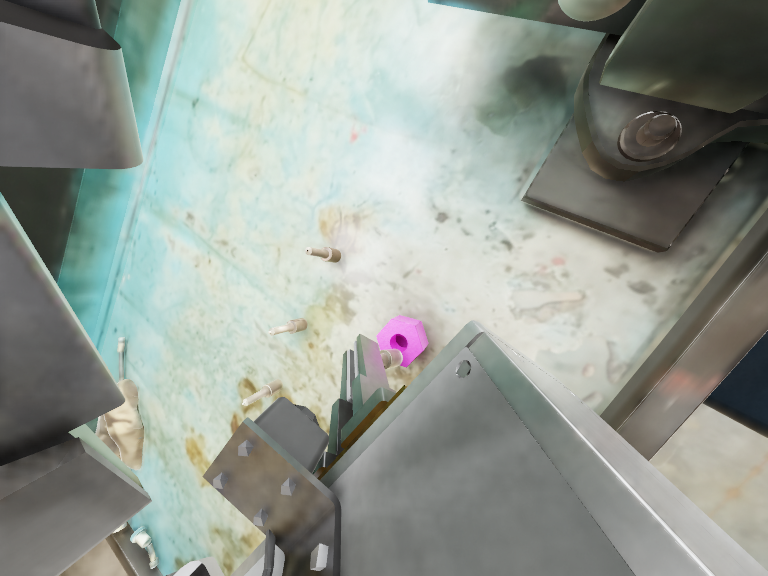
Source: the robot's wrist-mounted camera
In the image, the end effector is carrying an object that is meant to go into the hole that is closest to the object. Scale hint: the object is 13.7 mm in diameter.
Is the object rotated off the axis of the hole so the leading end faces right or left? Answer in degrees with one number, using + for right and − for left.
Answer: 12
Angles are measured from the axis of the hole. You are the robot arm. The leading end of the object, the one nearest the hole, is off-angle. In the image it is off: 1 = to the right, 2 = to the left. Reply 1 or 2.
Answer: 1
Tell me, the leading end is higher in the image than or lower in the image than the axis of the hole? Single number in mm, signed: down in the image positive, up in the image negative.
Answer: 10.2
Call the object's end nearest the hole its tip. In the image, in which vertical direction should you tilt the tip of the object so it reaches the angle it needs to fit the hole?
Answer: Up
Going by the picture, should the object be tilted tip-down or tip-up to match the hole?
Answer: tip-up
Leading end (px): (395, 357)
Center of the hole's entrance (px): (398, 343)
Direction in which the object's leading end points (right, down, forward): [0.53, 0.16, 0.83]
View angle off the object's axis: 30°
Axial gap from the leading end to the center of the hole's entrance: 5.7 mm
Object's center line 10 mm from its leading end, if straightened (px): (391, 361)
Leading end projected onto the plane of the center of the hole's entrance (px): (397, 355)
